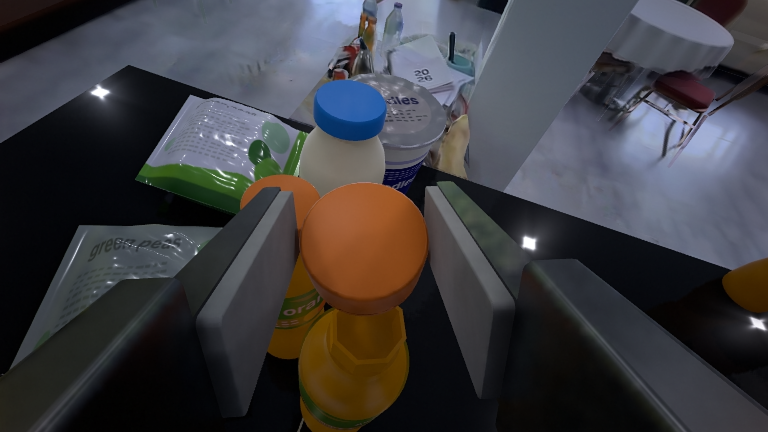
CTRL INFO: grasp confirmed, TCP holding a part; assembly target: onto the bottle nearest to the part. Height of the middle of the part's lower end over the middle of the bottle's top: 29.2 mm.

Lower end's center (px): (365, 259)
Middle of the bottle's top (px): (369, 325)
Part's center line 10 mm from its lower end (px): (365, 246)
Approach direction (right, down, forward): [-0.19, 0.60, 0.78]
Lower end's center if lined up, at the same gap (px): (385, 288)
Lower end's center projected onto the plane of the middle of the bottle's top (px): (353, 299)
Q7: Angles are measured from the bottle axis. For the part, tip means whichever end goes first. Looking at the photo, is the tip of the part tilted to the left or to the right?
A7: To the right.
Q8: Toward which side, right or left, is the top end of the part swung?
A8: left
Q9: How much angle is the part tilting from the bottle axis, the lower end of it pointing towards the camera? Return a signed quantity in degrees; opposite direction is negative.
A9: -13
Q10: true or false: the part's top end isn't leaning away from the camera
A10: true
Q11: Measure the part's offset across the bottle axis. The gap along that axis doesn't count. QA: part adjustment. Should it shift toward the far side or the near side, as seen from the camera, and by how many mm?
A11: Near side, 7 mm
